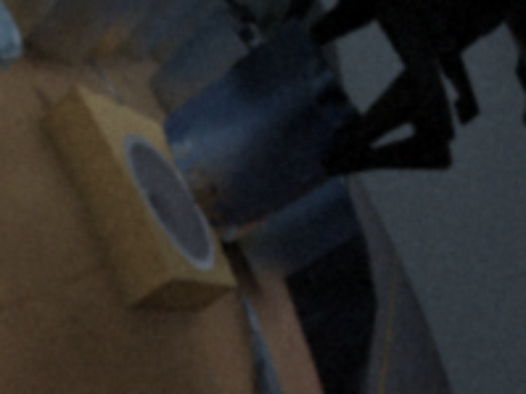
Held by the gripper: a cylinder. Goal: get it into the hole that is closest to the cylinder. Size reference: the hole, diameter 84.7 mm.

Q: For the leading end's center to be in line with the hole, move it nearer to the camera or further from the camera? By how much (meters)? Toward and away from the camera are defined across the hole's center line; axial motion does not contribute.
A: Can't tell exactly from this view: probably between 0.0010 m nearer and 0.0230 m further. A closer look or another angle would help.
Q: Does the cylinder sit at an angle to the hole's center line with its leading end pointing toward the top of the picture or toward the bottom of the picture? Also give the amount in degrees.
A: Up, 5°
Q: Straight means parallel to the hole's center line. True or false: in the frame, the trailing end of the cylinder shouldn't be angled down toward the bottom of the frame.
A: True
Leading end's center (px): [200, 178]
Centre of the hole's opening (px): [171, 199]
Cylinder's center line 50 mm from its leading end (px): [262, 135]
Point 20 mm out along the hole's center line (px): [194, 181]
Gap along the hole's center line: 0.0263 m
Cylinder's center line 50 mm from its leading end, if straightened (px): [258, 128]
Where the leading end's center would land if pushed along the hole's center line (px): [170, 202]
